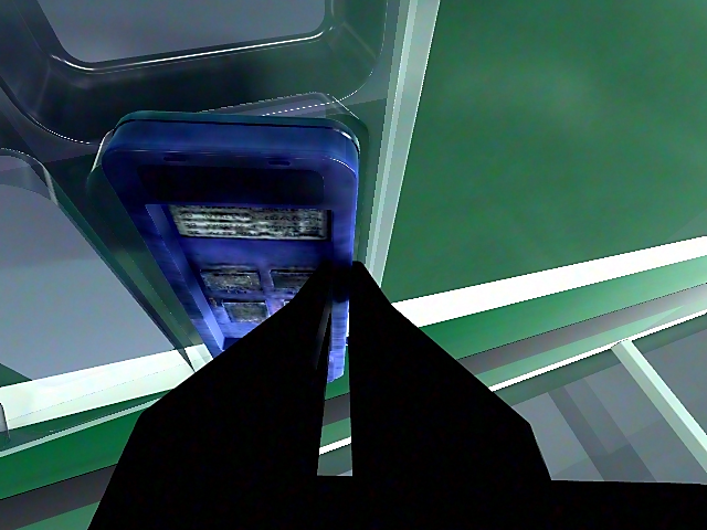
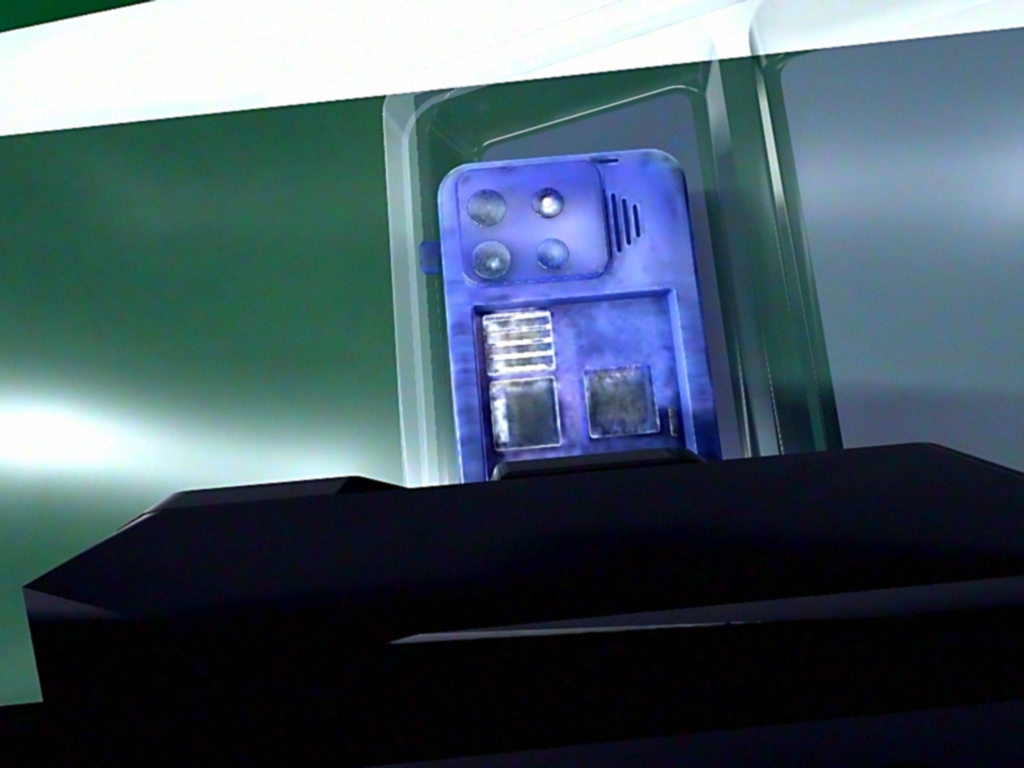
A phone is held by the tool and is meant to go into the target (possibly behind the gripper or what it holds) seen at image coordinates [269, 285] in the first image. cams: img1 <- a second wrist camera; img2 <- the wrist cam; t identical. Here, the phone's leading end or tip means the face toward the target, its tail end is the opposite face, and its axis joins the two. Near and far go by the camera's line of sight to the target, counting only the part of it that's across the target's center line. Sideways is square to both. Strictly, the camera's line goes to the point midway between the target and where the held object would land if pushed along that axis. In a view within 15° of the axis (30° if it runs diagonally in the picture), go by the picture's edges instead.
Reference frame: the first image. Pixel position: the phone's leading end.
(277, 276)

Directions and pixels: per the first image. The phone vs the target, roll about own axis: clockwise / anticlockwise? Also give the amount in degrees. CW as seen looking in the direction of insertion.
0 deg

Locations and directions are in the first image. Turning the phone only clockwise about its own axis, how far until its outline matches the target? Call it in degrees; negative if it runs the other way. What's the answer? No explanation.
0

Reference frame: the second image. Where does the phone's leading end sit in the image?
(571, 452)

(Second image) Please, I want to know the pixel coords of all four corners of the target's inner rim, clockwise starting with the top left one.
(423, 99), (710, 2), (813, 658), (462, 653)

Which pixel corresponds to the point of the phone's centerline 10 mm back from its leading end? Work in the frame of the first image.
(274, 301)

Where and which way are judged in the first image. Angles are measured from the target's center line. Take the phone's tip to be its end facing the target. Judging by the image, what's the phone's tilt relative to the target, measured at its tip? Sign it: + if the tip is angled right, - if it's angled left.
21°

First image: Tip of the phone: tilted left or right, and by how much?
Right by 21°

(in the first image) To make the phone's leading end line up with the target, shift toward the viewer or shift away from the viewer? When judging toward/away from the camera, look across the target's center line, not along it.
away

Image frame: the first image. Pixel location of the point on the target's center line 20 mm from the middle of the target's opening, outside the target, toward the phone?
(282, 325)

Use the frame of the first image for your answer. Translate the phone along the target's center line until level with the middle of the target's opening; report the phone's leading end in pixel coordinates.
(265, 240)

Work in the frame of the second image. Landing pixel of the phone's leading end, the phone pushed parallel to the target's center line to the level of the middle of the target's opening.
(589, 453)

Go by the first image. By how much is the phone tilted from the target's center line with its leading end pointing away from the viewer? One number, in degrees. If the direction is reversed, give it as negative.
3

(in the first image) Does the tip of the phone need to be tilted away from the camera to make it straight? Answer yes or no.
no

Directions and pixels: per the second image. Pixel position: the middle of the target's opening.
(585, 331)

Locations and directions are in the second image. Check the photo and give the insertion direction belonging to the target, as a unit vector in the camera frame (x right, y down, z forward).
[0.36, 0.12, 0.93]

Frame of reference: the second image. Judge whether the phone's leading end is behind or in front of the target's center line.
in front

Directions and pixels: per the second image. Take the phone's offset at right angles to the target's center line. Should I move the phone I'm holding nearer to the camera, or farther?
I should move it farther.

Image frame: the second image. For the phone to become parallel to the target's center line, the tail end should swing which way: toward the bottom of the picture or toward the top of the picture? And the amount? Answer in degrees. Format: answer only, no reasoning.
9 deg down

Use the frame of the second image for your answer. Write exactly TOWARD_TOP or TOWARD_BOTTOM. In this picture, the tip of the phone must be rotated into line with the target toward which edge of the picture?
TOWARD_TOP
